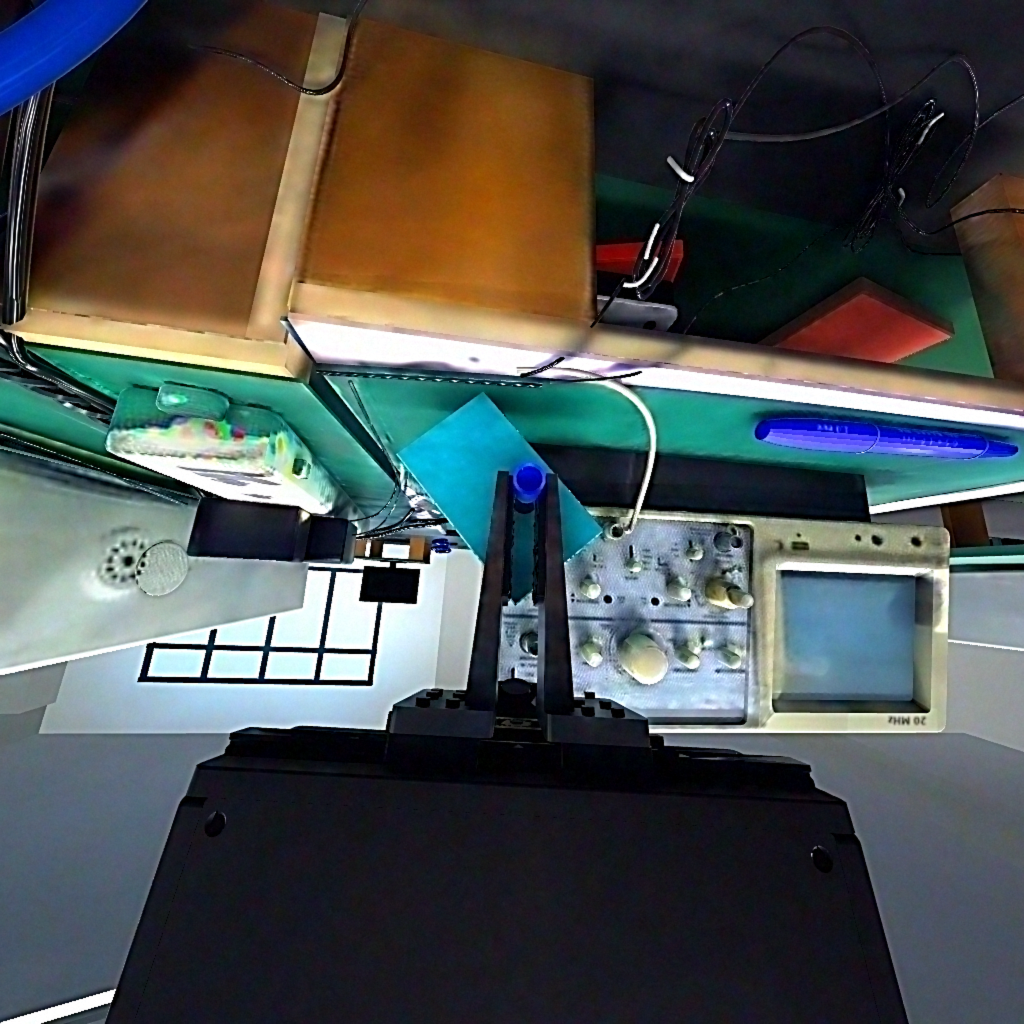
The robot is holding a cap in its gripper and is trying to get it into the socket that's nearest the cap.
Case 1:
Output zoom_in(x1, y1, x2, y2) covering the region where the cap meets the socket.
zoom_in(460, 450, 560, 550)
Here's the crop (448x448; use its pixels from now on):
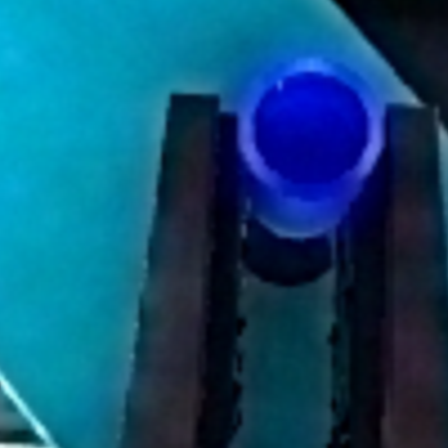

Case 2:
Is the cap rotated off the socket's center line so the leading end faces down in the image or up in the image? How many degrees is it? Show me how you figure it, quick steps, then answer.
Leading end at [297, 192]
20 mm back along its center line: [307, 146]
If it were straight, that would be at [312, 129]
The difference has a component of 16.1 px down in the image
At about 12.17 px/mm, that's 16.1 / 12.17 = 1.3 mm
Its back end leans asin(1.3 / 20) = 4° that way, so its leading end points up in the image
=> 4 deg up

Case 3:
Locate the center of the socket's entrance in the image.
[288, 229]

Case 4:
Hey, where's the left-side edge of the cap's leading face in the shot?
[247, 192]

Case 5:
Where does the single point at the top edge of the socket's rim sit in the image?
[287, 171]

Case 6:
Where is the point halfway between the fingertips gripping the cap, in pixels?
[296, 177]

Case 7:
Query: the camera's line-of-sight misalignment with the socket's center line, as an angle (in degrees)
13

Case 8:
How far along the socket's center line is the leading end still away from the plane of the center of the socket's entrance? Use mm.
Unclear when looking along the axis: roughly 3 to 19 mm. A look from the side would help.

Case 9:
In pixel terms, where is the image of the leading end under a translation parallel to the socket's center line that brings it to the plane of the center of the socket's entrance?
[288, 229]

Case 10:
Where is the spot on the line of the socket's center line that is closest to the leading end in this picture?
[297, 191]
